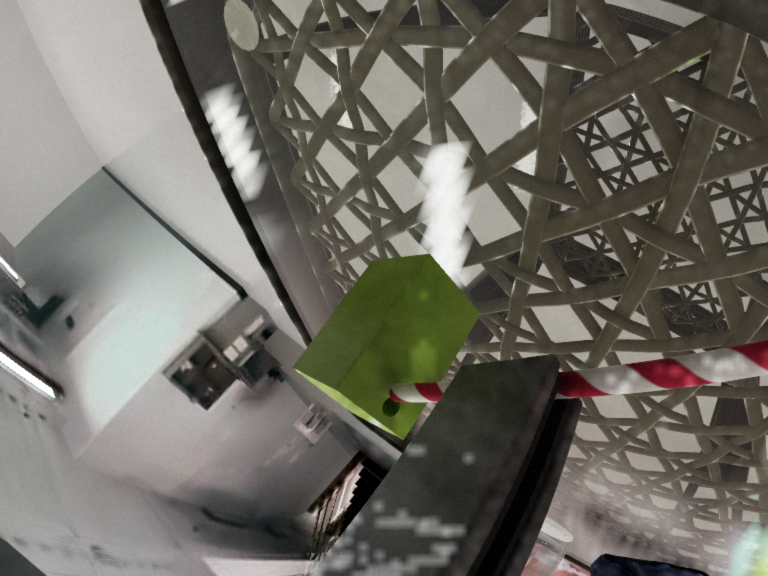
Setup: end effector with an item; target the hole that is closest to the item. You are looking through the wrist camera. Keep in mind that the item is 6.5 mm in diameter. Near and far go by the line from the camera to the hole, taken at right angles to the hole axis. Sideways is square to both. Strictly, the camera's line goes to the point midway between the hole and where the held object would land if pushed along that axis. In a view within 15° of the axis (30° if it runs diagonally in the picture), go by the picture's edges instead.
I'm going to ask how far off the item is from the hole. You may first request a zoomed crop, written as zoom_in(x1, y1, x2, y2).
zoom_in(350, 340, 450, 440)
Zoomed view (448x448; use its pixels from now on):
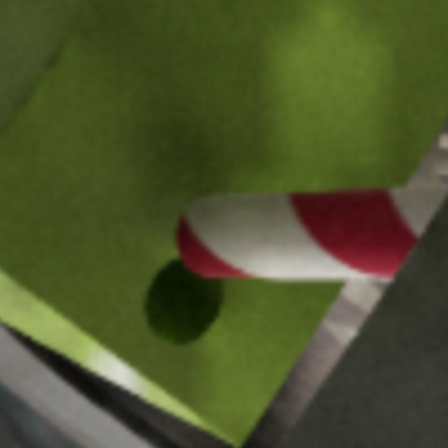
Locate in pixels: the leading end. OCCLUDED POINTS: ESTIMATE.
[209, 236]
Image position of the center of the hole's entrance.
[184, 300]
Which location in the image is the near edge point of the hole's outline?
[149, 286]
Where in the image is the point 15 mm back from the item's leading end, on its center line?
[335, 234]
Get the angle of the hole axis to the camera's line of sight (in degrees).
37.5 deg
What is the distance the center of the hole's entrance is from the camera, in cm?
14.4 cm
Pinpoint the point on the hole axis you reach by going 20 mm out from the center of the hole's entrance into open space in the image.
[340, 366]
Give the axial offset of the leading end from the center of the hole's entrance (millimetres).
2 mm
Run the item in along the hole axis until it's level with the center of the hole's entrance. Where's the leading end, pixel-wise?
[197, 231]
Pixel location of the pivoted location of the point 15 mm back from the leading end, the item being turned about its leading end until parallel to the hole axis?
[326, 279]
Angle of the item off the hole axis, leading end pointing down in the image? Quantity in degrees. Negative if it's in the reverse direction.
12.8
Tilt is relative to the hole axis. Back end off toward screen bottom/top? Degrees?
Toward screen top, 12.8°
